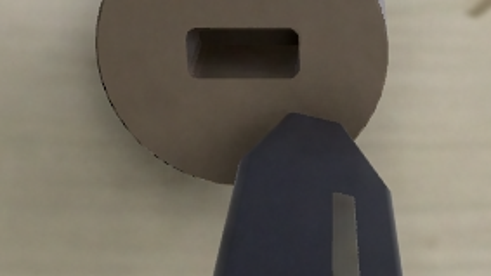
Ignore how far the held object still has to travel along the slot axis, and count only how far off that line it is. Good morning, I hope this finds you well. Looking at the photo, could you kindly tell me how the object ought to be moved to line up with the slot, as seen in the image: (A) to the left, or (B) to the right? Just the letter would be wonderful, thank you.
A
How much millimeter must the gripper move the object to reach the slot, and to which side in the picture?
11.0 mm to the left
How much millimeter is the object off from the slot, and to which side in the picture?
11.0 mm to the right
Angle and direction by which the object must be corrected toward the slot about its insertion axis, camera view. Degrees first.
14.6° counterclockwise
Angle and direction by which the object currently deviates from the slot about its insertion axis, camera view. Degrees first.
14.6° clockwise
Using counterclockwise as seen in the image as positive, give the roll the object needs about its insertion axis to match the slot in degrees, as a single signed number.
14.6
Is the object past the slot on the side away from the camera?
Yes
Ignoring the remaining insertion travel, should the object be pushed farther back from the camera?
No.
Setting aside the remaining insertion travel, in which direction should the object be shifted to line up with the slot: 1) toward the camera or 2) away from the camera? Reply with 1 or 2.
1
